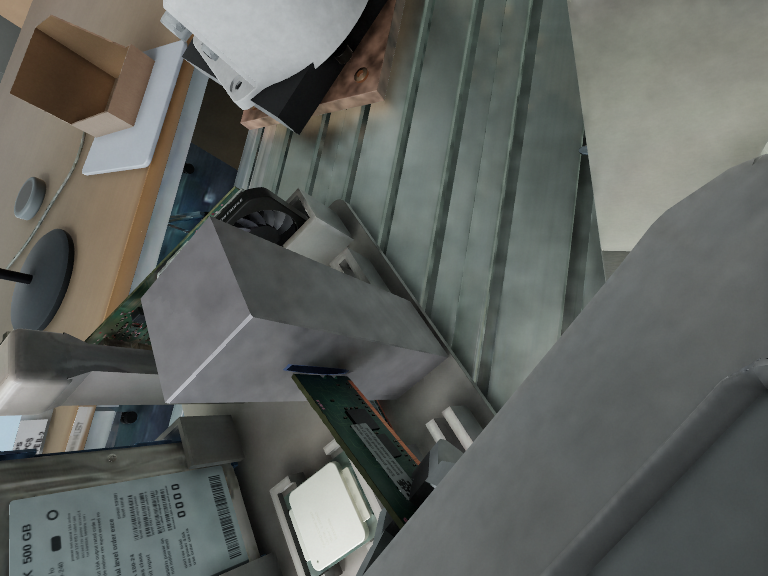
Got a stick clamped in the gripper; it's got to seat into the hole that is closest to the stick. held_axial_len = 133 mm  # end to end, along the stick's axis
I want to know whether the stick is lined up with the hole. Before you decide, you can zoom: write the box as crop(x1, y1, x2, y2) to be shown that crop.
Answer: crop(230, 300, 480, 550)
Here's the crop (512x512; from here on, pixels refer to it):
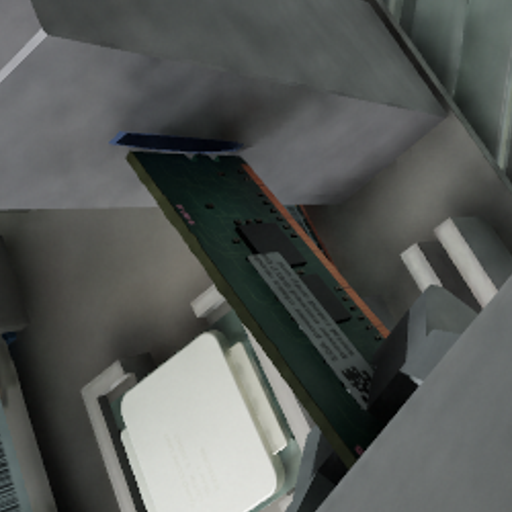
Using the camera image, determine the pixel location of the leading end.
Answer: (188, 156)
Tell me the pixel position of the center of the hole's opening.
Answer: (182, 144)
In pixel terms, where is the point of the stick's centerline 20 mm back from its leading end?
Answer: (250, 235)
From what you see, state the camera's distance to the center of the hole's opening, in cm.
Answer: 15.1 cm
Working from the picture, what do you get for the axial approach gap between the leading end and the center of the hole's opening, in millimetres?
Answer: 1.0
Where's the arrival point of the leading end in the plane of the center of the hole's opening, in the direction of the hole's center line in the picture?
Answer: (185, 151)
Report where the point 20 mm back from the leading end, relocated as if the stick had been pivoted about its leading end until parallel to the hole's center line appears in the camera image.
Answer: (234, 252)
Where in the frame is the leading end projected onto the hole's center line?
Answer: (184, 149)
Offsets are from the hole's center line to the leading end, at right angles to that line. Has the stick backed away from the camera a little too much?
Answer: Yes
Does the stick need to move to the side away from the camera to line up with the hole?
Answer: No
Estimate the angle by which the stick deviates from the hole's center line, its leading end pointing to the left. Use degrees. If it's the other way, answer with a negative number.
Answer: 10
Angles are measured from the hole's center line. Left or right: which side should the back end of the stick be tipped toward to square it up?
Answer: Left
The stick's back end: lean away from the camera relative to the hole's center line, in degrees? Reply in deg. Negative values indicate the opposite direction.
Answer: -8
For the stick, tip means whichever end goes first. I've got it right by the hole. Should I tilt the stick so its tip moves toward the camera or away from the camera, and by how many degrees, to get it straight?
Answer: Tip toward the camera, 8°
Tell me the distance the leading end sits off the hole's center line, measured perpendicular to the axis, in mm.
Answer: 3.7
